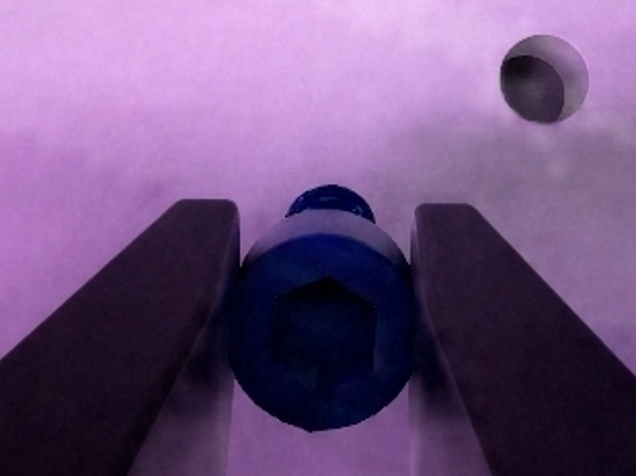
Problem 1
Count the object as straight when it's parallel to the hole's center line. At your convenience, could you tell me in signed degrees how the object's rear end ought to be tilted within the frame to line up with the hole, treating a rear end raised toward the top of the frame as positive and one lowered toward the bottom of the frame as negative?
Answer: +12.9°
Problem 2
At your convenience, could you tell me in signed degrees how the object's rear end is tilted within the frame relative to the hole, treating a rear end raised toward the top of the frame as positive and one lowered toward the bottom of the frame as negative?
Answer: -12.9°
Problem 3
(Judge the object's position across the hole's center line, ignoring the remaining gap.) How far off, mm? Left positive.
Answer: 21.4 mm
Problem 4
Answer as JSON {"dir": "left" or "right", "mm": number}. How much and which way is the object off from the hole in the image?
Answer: {"dir": "left", "mm": 21.4}
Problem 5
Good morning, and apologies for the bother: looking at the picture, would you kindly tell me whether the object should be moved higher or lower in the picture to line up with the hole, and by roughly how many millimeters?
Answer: Higher, by 15.2 mm
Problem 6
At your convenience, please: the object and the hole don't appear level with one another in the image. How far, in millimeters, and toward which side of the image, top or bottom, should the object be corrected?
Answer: Toward the top, 15.2 mm
